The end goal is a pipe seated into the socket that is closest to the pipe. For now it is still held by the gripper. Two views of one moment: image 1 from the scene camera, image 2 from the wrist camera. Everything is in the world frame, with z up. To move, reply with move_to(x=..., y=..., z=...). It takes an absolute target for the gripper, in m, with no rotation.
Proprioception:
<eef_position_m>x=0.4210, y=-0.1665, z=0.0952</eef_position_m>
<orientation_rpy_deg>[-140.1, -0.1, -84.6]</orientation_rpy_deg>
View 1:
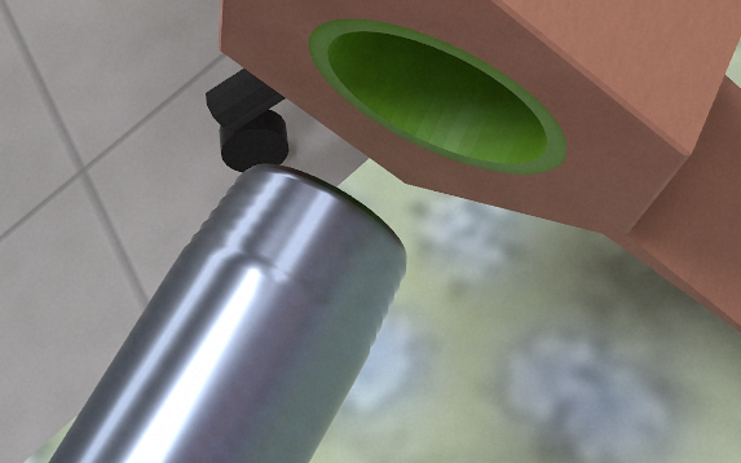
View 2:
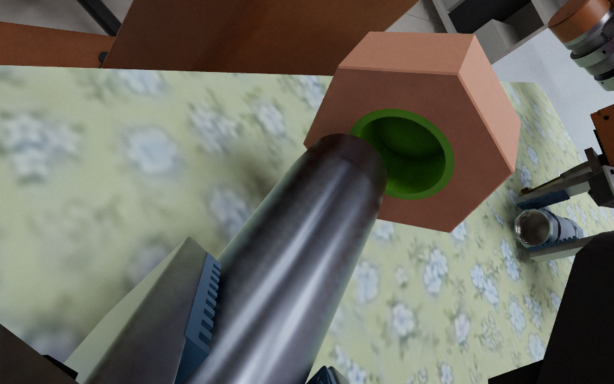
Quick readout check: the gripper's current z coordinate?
0.0952 m
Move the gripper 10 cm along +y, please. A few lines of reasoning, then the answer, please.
Now at x=0.4210, y=-0.1665, z=0.0952
Move by x=0.0000, y=0.1000, z=0.0000
x: 0.4210 + 0.0000 = 0.4210
y: -0.1665 + 0.1000 = -0.0665
z: 0.0952 + 0.0000 = 0.0952
=> move_to(x=0.4210, y=-0.0665, z=0.0952)
